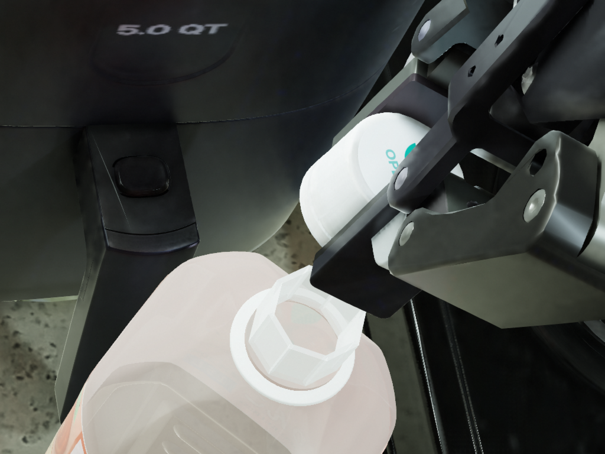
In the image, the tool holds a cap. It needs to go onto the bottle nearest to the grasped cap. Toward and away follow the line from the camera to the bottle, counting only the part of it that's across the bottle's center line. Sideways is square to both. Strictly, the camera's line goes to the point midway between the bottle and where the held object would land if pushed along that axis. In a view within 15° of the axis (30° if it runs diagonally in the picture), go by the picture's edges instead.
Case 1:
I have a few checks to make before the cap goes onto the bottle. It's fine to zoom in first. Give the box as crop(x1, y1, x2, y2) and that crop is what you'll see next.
crop(240, 90, 560, 410)
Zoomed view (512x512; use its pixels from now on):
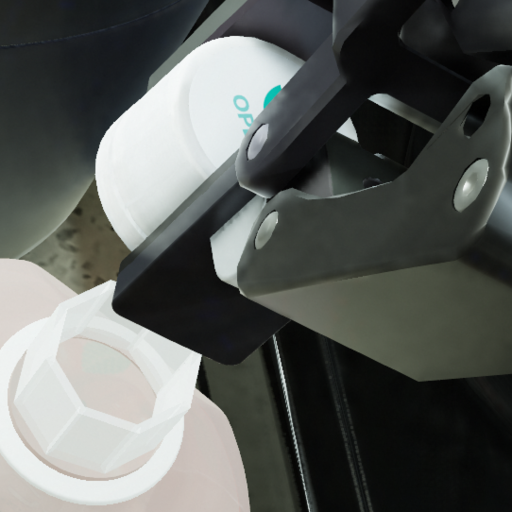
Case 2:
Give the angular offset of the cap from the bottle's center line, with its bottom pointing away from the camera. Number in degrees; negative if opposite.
-11
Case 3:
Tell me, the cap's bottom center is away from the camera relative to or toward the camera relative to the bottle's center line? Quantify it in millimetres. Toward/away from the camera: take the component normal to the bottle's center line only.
Away, 7.1 mm
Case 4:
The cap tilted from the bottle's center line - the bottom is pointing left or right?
Left
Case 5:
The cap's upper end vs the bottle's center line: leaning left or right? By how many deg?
Right, 5°
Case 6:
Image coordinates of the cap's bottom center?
[190, 199]
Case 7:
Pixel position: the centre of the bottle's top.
[124, 355]
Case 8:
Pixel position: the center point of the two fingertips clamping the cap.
[185, 223]
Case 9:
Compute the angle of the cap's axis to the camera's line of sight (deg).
45°
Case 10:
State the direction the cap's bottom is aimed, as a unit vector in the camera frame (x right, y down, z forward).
[-0.48, 0.49, 0.73]
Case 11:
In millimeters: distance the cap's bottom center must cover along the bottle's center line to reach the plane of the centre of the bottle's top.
34.1 mm
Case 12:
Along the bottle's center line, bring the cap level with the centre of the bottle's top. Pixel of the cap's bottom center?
[115, 296]
